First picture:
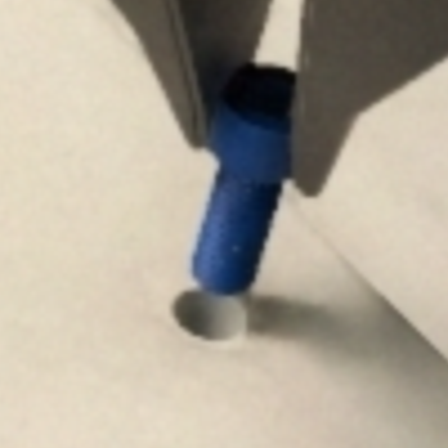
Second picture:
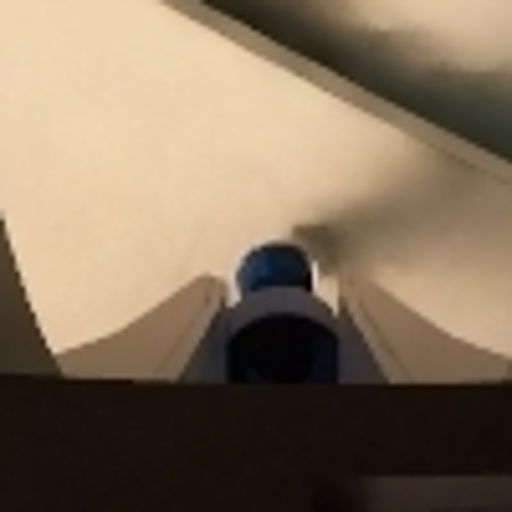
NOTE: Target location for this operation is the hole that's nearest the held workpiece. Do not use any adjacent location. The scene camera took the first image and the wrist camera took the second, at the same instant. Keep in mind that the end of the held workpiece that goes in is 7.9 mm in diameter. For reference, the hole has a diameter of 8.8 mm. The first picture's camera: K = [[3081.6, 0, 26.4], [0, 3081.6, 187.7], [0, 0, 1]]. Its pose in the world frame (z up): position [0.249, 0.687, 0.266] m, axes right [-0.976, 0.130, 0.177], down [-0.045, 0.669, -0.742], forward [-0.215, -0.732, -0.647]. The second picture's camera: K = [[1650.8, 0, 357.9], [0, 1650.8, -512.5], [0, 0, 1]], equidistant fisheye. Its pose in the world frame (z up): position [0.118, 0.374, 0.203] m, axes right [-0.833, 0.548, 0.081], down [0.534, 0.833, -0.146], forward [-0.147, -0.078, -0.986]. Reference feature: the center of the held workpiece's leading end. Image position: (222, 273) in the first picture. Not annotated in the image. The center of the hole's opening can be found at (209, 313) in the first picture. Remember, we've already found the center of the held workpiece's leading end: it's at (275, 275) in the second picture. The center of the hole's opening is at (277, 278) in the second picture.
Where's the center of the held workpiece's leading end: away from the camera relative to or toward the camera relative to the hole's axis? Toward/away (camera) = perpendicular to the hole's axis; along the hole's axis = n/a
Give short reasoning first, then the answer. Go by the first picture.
The first picture: leading end at (222, 273), hole at (209, 313)
The second picture: leading end at (275, 275), hole at (277, 278)
Let g be the gap along the axis, d the offset away from the first picture's camera, and s the offset to the right in the first picture
s ≈ 0.1 mm
In the first picture it looks 5.1 mm out along the axis: 0.75 g + 0.66 d = 5.1
In the second picture it looks -0.3 mm out along the axis: 0.33 g - 0.94 d - 0.11 s = -0.3
Solving: g = 5.0 mm, d = 2.1 mm
Answer: away
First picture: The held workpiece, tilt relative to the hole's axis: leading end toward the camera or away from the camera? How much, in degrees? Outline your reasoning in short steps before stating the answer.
If it were straight, the held workpiece would be seen about 49° from end-on
It's seen about 48° from end-on
Its tail end leans 49 - 48 = 1° toward the camera, so its leading end points away from the camera
Answer: 1° away
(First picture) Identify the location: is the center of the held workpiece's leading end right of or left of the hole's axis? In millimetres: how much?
0.1 mm right
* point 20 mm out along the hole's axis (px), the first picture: (246, 190)
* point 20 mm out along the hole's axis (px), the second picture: (284, 340)
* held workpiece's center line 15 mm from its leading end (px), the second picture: (279, 324)
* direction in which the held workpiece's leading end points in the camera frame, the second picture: [-0.08, 0.13, 0.99]
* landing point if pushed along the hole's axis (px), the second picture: (274, 262)
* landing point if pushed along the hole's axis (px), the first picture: (213, 303)
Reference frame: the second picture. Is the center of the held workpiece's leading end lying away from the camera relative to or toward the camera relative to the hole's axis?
toward
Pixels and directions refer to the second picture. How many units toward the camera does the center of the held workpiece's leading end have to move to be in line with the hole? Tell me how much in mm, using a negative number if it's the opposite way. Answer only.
-2.1
